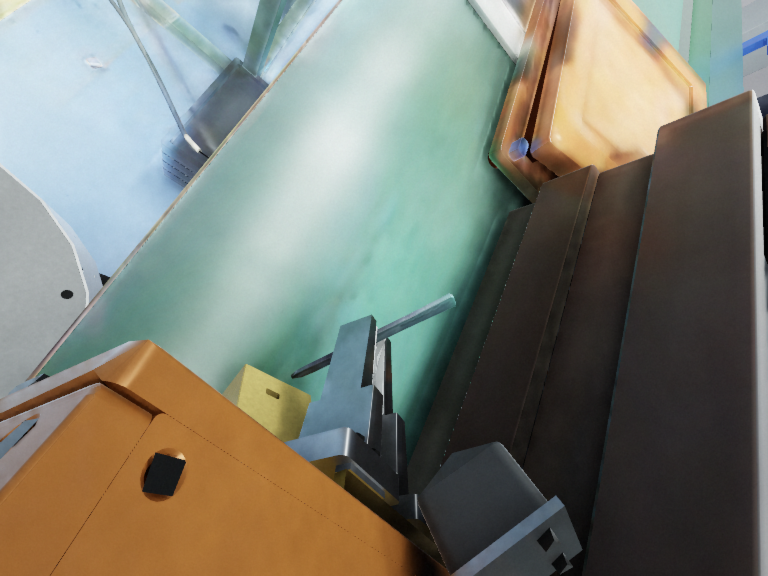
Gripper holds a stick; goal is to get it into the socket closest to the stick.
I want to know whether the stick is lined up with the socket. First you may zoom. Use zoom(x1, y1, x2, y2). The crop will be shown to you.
zoom(250, 310, 360, 420)
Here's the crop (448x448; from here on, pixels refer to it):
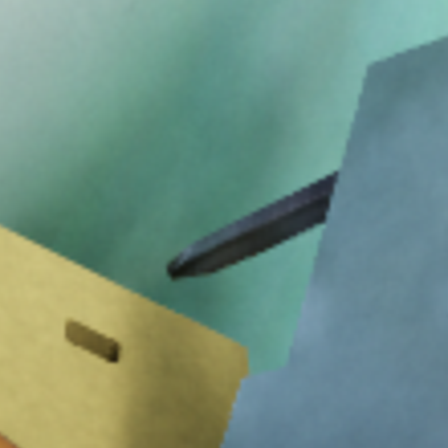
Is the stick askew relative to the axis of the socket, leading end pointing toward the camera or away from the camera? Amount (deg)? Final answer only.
away, 5°
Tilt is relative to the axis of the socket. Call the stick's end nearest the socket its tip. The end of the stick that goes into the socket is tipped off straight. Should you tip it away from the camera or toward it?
toward
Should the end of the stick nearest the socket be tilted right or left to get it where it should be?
right
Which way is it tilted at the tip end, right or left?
left
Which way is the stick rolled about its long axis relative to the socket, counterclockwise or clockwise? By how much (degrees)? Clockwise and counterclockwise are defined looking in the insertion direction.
Can't tell exactly from this view: somewhere between 2° counterclockwise and 41° counterclockwise. A closer look or another angle would help.
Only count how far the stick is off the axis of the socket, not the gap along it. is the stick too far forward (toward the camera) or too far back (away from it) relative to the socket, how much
too far back, 6.8 mm
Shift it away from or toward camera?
Toward
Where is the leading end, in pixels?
x=170, y=272
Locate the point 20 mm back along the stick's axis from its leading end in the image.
x=325, y=198
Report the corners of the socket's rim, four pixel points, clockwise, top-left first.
x=66, y=316, x=120, y=342, x=119, y=366, x=64, y=340
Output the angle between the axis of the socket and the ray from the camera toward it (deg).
61°
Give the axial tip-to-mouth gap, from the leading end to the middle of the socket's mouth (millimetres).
8.1 mm
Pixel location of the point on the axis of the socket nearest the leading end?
x=137, y=284
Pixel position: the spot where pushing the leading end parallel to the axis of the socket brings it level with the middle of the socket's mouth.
x=128, y=326
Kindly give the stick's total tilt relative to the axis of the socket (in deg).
25°
